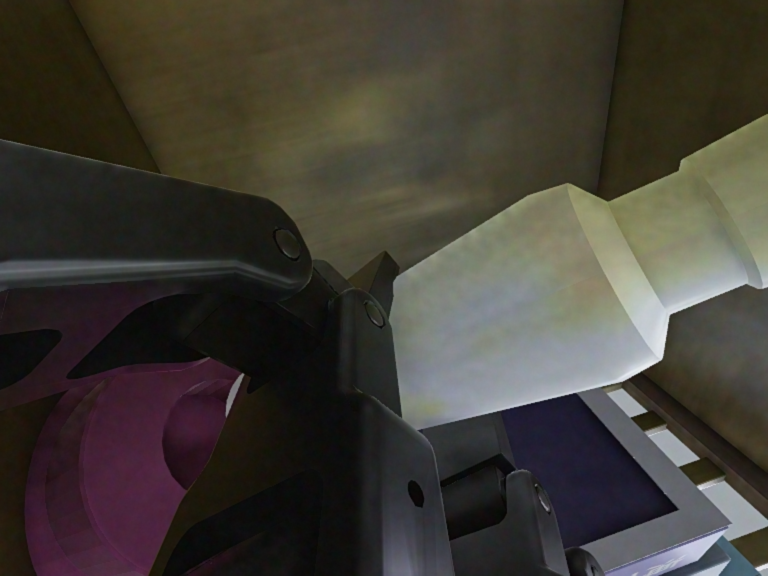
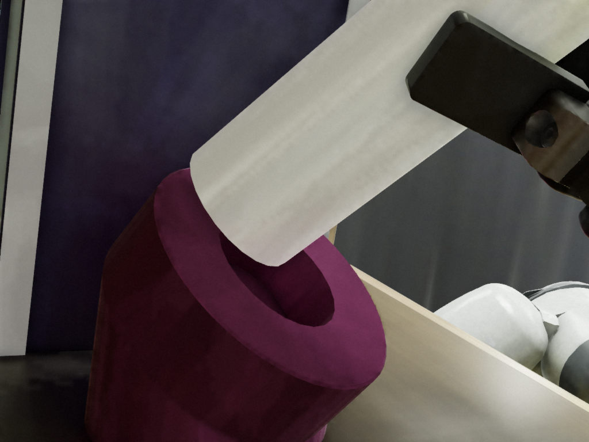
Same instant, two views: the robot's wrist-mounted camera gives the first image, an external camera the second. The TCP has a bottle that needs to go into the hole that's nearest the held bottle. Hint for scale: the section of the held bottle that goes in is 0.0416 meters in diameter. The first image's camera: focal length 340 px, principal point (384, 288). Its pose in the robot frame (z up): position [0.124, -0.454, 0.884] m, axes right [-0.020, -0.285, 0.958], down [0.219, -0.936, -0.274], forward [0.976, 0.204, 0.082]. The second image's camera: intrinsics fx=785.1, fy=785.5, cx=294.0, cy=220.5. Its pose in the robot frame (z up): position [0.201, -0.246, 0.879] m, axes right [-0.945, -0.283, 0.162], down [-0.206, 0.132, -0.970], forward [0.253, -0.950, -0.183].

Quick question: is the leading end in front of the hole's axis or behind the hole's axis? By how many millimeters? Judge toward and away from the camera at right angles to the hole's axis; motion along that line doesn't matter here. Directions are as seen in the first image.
behind, 20.3 mm

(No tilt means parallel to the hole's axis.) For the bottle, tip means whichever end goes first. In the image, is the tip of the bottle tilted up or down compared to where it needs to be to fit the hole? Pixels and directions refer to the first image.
up

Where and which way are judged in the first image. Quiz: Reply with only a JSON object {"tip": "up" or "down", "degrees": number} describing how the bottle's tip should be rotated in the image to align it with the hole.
{"tip": "down", "degrees": 2}

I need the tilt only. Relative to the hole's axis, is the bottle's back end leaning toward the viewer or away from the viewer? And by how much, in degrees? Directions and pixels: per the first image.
toward, 10°

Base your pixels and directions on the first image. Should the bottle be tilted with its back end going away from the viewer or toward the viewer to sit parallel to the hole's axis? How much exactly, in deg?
away, 10°
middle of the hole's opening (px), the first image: (224, 433)
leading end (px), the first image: (276, 409)
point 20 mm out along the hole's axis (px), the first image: (257, 418)
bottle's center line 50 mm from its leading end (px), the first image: (352, 378)
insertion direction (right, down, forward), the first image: [-0.77, 0.46, 0.44]
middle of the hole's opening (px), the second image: (278, 268)
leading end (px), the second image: (240, 206)
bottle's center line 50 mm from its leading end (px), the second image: (373, 100)
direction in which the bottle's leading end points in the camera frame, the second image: [-0.74, 0.56, 0.37]
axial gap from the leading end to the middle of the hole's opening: 6.3 mm
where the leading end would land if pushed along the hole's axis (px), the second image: (228, 221)
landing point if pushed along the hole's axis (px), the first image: (266, 413)

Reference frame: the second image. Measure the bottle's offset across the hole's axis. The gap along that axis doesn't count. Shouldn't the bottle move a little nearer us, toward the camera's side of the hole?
Yes

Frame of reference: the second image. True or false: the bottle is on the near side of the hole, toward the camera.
False
